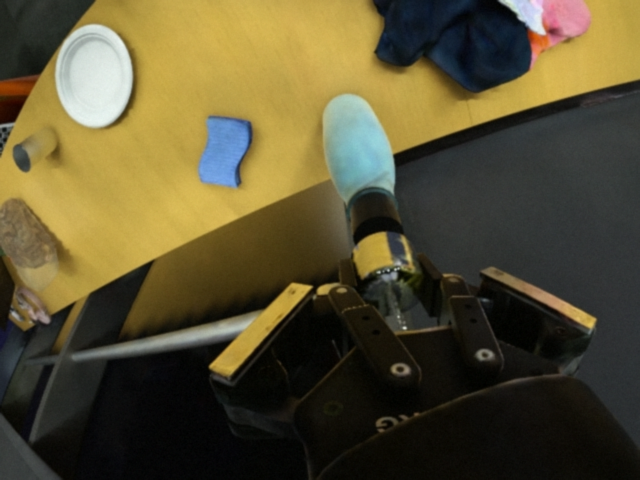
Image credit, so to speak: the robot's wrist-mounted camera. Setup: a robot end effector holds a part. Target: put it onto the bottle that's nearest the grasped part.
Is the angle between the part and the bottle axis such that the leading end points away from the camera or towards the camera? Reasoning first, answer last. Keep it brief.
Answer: If it were straight, the part would be seen about 46° from end-on
It's seen about 42° from end-on
Its tail end leans 46 - 42 = 4° towards the camera, so its leading end points away from the camera
Answer: away

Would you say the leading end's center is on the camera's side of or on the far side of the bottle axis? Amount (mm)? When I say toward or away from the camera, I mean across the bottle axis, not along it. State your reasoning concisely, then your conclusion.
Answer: Leading end at x=383, y=257, bottle at x=378, y=236
Gap along the axis ≈ 21.3 mm
Pushed straight on, it lands at x=377, y=234
Its miss has a component of 2.3 px towards the camera
Scale that way ≈ 1.15 px/mm
Offset = 2.3 / 1.15 = 2.0 mm
Answer: camera's side, 2.0 mm

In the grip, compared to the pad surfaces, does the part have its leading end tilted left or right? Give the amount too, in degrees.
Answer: right, 2°

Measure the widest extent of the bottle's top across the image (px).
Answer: 51 px

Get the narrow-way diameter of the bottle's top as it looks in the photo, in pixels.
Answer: 38 px

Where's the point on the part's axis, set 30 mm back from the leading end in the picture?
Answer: x=390, y=295

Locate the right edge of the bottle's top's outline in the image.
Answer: x=403, y=230

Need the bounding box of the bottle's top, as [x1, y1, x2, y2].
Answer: [353, 216, 403, 255]

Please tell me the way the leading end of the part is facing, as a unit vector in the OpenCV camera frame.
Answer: [0.02, -0.61, 0.79]

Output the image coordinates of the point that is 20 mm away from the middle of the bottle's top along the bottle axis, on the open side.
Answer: x=383, y=258

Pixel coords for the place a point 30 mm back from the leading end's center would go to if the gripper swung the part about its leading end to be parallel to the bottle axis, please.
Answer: x=391, y=298

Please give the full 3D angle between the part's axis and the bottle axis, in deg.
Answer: 4°
